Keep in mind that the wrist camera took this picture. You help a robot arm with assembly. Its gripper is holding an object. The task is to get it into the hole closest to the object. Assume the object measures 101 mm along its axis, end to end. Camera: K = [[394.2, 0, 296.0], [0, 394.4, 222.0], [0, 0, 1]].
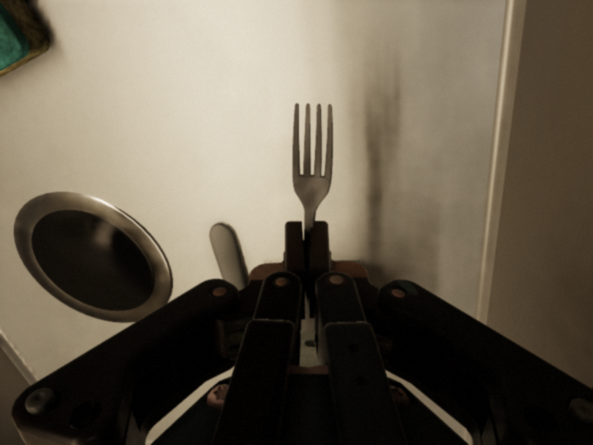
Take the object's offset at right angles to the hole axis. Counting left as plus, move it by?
-1.0 mm
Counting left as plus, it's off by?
1.0 mm
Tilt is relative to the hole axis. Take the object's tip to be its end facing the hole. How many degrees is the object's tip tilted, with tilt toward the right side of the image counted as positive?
-10°
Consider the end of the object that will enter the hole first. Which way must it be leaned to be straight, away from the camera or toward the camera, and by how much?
Away from the camera, 2°
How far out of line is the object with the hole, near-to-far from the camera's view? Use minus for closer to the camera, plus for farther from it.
-2.7 mm
